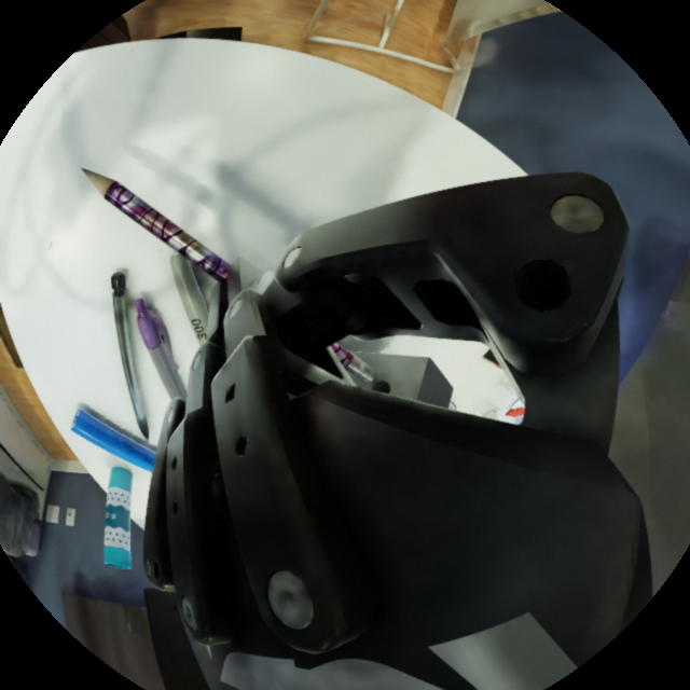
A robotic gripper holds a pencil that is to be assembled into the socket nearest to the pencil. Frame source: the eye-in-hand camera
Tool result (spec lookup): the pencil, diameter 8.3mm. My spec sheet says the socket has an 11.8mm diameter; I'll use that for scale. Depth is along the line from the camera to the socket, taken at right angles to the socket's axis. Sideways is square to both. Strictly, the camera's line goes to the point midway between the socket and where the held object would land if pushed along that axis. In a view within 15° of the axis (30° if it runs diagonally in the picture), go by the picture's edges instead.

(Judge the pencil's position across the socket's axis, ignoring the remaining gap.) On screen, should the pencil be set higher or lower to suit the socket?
lower
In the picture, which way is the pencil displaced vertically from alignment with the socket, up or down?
Up
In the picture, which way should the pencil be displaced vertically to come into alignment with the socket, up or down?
Down
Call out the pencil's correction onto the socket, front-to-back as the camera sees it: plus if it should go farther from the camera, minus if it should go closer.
-8.5 mm
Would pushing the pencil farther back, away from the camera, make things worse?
Yes
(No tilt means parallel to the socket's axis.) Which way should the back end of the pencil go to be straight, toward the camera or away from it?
Toward the camera, by 7°.
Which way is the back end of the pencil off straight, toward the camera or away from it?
Away from the camera, by 7°.
